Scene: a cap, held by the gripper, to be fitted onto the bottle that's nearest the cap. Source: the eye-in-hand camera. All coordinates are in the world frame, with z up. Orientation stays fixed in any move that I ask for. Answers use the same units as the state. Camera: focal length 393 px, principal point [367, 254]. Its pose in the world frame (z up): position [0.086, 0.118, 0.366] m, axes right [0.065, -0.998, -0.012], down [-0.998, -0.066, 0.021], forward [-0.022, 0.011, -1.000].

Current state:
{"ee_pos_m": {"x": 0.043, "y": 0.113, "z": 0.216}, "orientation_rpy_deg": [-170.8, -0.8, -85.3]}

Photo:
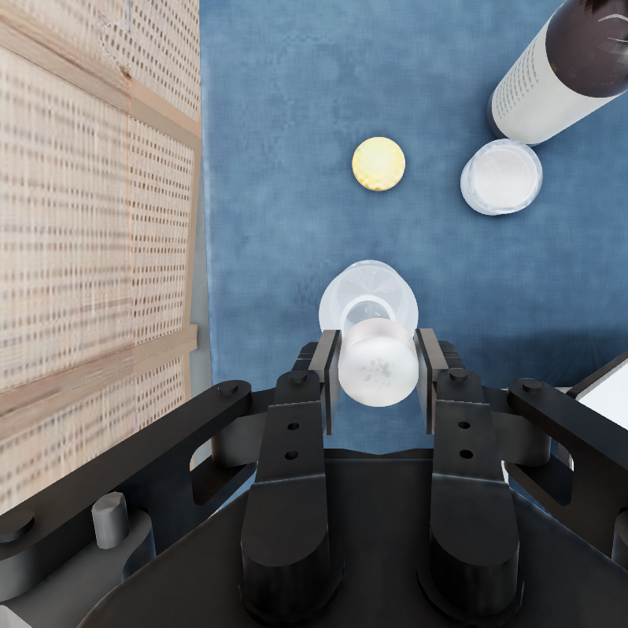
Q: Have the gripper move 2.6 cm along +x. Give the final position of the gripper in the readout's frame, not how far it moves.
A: {"x": 0.069, "y": 0.113, "z": 0.216}
